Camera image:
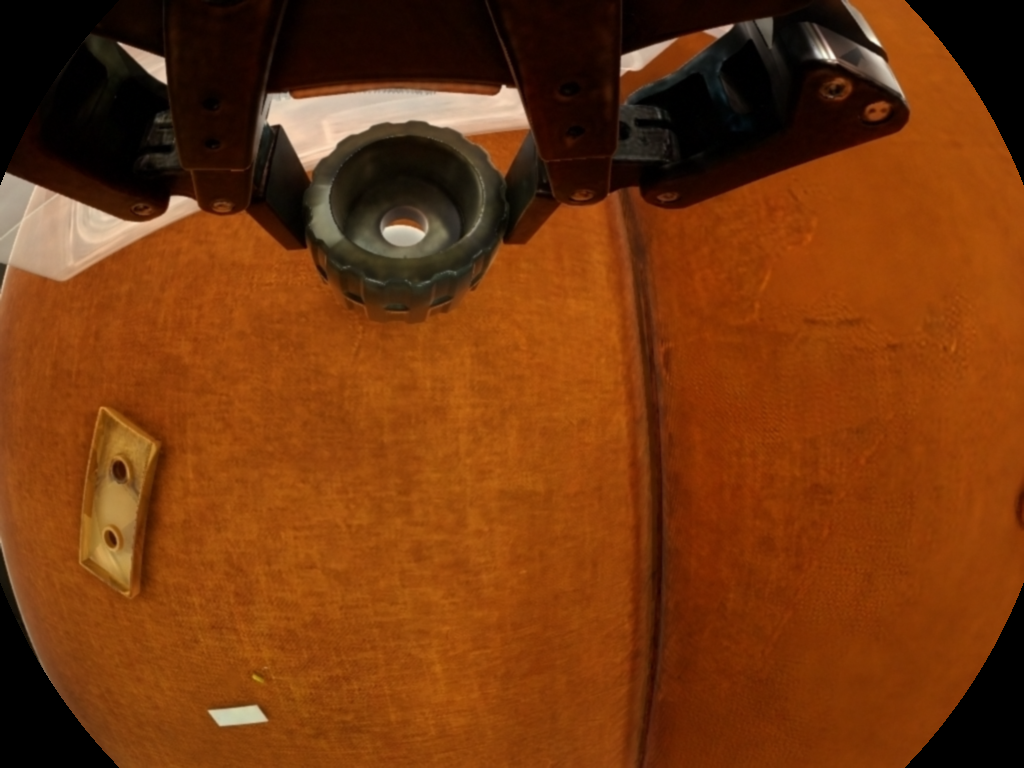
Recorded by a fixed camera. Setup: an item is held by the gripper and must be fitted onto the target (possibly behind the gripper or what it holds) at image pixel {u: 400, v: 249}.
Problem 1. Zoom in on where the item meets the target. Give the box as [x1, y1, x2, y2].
[230, 130, 500, 400]
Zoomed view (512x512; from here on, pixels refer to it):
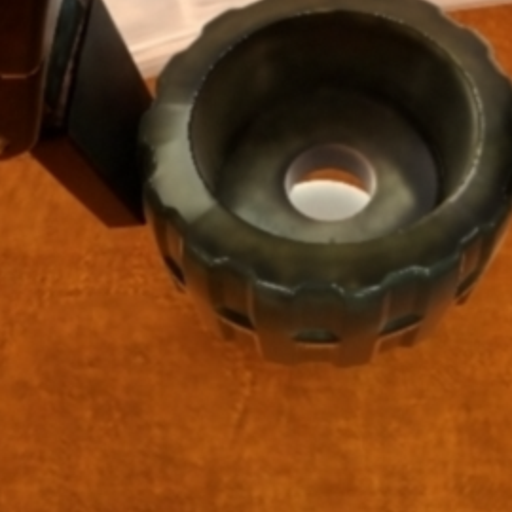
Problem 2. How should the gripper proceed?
Shift the item 2.2 mm to the far side. Then guide it straight on.
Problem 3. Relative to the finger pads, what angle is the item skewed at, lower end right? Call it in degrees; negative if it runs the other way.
-4
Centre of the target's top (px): (323, 227)
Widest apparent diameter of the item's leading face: 333 px
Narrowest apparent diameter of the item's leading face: 293 px
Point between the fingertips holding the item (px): (339, 166)
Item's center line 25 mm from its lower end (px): (334, 131)
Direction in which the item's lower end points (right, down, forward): [-0.29, 0.10, 0.95]
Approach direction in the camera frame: [-0.31, 0.11, 0.95]
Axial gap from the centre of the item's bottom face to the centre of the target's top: 12.6 mm
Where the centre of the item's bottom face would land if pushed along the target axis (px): (325, 237)
